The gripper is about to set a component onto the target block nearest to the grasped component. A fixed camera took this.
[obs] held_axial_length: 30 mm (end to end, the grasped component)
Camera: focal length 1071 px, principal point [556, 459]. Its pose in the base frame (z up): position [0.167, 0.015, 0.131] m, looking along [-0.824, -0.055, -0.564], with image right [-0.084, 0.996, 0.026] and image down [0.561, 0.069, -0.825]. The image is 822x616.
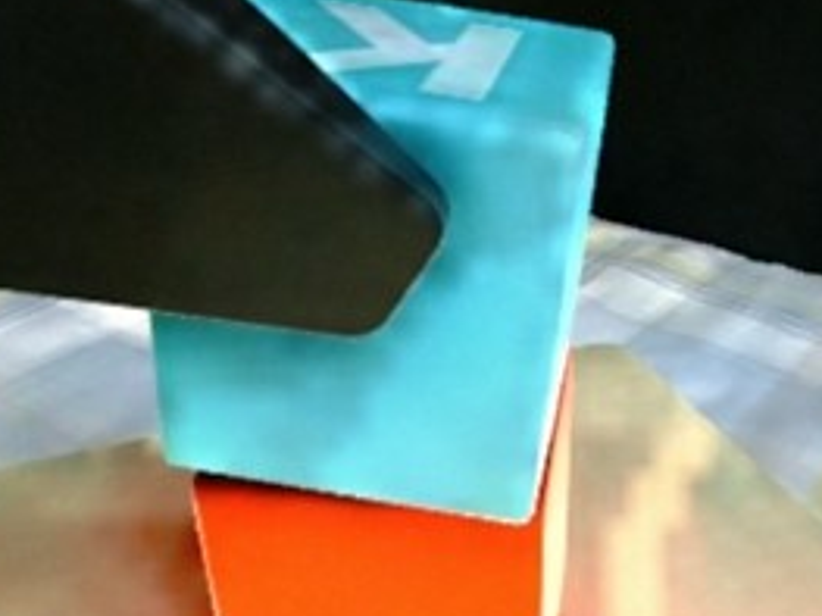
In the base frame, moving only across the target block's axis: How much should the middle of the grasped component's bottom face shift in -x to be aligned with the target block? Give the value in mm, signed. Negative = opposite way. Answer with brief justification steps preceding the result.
Move right ≈ 1.1 mm, along [-0.24, 0.97, 0.00]
Move away from the camera ≈ 2.6 mm, along [-0.97, -0.24, 0.00]
x: 1.1 × -0.24 + 2.6 × -0.97 = -2.8 mm
Answer: 2.8
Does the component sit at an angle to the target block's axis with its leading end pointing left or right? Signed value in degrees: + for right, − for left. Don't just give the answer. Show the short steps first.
Leading end at [388, 402]
30 mm back along its center line: [404, 52]
If it were straight, that would be at [362, 47]
The difference has a component of 41.1 px right
At about 13.96 px/mm, that's 41.1 / 13.96 = 2.9 mm
Its top leans asin(2.9 / 30) = 6° that way, so its leading end points left
Answer: -6
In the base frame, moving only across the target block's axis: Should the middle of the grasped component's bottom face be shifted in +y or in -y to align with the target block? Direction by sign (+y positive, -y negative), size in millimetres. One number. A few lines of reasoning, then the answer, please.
Move right ≈ 1.1 mm, along [-0.24, 0.97, 0.00]
Move away from the camera ≈ 2.6 mm, along [-0.97, -0.24, 0.00]
y: 1.1 × 0.97 + 2.6 × -0.24 = 0.4 mm
Answer: 0.4
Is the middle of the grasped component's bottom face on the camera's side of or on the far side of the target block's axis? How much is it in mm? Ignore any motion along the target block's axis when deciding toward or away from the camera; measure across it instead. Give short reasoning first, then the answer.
Leading end at [388, 402], target block at [400, 400]
Gap along the axis ≈ 1.5 mm
Pushed straight on, it lands at [389, 416]
Its miss has a component of 15.3 px towards the camera
Scale that way ≈ 5.81 px/mm
Offset = 15.3 / 5.81 = 2.6 mm
Answer: camera's side, 2.6 mm
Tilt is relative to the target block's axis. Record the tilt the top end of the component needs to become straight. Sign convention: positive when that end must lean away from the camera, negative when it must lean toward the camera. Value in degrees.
2°
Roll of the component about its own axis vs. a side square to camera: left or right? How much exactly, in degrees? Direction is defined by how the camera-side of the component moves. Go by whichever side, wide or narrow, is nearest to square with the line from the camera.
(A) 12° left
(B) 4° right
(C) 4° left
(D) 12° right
A
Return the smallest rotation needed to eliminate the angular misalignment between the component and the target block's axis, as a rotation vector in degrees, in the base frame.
[6, 0, 0]
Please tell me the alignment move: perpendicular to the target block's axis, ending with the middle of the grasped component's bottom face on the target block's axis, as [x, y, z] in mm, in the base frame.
[-2.8, 0.5, 0.0]
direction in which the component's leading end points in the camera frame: [-0.13, 0.81, 0.57]
